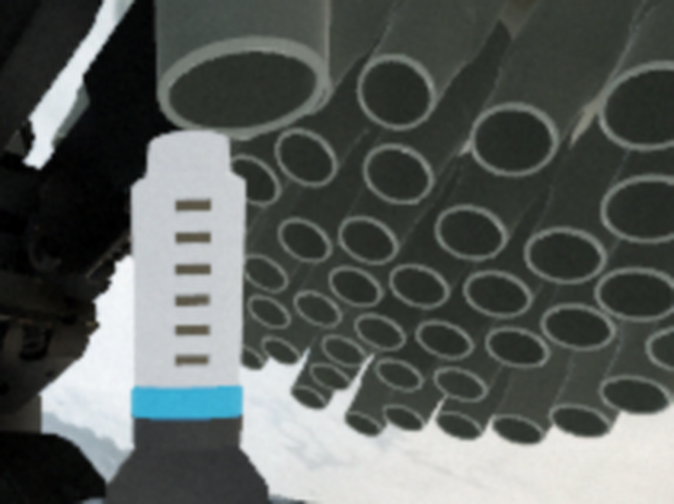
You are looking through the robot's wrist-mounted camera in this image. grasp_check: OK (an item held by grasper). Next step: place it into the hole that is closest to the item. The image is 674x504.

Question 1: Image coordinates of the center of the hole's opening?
[240, 97]

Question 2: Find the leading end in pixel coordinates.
[188, 143]

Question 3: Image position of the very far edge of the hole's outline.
[238, 135]

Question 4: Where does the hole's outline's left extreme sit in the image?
[167, 104]

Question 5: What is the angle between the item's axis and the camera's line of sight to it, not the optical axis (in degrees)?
75

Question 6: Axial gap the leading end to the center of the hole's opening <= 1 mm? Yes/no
no

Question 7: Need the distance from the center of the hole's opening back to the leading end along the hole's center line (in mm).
5.2

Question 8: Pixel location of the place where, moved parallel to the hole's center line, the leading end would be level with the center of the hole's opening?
[188, 100]

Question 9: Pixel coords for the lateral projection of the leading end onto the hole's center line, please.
[241, 140]

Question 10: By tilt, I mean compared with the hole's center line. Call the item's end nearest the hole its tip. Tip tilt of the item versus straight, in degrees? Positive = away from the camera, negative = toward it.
-11°

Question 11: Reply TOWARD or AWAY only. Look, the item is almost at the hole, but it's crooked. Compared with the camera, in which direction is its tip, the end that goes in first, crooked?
TOWARD

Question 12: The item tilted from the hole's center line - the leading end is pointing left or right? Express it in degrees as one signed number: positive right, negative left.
+1
